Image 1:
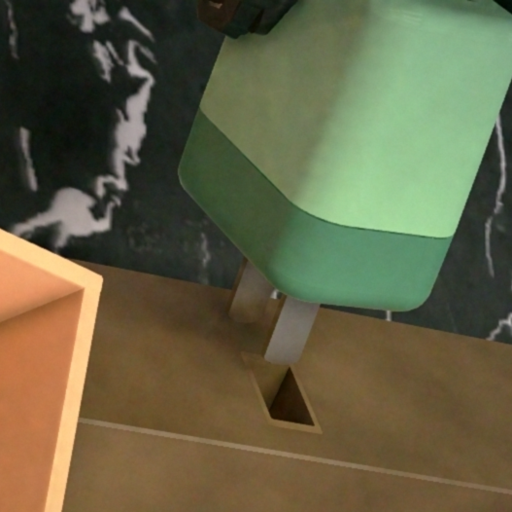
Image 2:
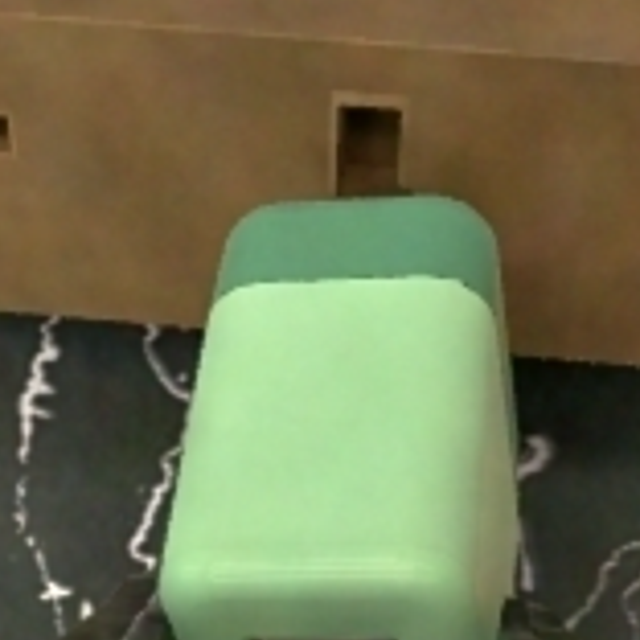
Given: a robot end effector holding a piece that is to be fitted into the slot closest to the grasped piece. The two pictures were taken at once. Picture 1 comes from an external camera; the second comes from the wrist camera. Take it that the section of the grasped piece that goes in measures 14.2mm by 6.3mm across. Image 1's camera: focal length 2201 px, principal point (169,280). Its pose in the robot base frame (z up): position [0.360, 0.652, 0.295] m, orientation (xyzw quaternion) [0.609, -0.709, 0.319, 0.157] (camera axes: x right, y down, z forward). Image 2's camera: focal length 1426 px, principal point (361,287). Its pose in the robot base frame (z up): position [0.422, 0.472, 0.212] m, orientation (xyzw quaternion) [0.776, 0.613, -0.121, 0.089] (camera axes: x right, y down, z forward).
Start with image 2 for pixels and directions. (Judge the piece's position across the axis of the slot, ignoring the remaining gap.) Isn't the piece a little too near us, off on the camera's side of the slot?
No
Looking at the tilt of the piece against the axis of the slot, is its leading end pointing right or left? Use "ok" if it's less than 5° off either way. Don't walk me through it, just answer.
ok
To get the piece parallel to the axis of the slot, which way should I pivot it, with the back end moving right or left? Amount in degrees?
Left, 1°
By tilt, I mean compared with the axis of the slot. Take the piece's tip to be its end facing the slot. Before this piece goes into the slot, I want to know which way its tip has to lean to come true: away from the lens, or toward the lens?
Away from the lens
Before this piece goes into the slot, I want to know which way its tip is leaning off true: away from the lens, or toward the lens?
Toward the lens
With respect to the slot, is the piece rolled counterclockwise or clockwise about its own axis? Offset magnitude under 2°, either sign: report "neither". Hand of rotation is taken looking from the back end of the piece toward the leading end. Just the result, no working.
Counterclockwise
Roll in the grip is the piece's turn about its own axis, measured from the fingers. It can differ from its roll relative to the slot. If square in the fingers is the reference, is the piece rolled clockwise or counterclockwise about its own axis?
Counterclockwise
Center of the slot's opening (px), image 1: (280,391)
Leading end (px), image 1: (258,341)
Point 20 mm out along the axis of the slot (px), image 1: (331,283)
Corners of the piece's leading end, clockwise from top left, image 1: (221,316), (256,320), (297,367), (261,364)
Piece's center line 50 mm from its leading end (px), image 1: (372,35)
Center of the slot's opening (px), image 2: (367,163)
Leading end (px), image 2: (393,231)
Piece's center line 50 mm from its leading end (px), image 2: (352,602)
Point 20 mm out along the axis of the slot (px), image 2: (350,267)
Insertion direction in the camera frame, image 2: [0.09, -0.61, 0.79]
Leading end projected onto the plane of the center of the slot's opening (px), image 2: (395,211)
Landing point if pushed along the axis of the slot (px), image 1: (249,362)
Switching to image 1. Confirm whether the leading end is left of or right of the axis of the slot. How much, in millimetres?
Left, 6.1 mm
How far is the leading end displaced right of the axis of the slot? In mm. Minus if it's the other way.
-6.1
